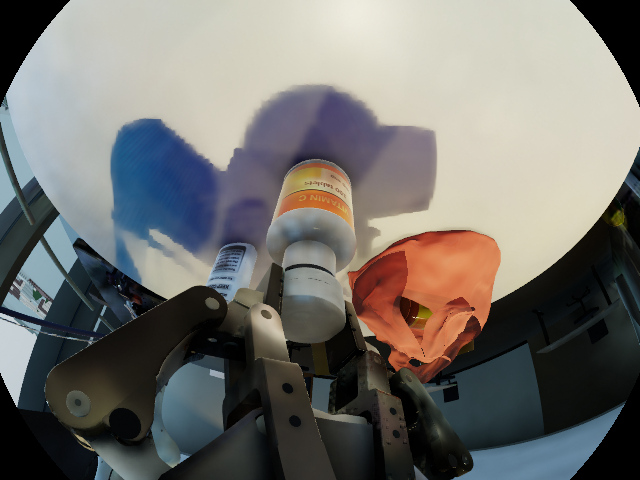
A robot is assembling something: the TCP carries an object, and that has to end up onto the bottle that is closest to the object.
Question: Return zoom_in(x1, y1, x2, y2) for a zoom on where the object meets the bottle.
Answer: zoom_in(250, 220, 380, 350)
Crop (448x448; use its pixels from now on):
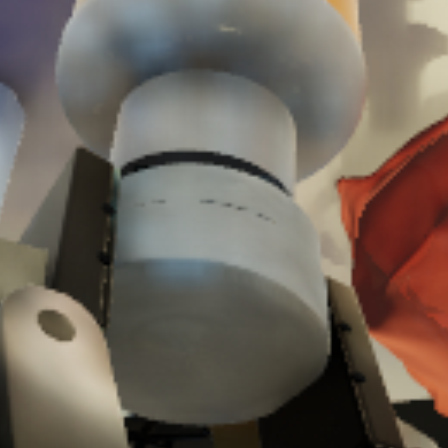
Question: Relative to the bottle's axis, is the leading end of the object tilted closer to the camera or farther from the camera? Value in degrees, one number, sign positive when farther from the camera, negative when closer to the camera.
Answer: 12
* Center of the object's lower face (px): (197, 257)
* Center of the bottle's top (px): (198, 210)
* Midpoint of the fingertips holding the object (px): (188, 265)
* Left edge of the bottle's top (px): (102, 200)
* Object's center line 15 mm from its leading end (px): (190, 331)
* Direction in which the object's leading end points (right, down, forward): [0.03, -0.55, 0.84]
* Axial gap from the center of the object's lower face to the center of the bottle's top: 8.5 mm
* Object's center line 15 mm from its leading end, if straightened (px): (189, 343)
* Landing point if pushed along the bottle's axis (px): (202, 212)
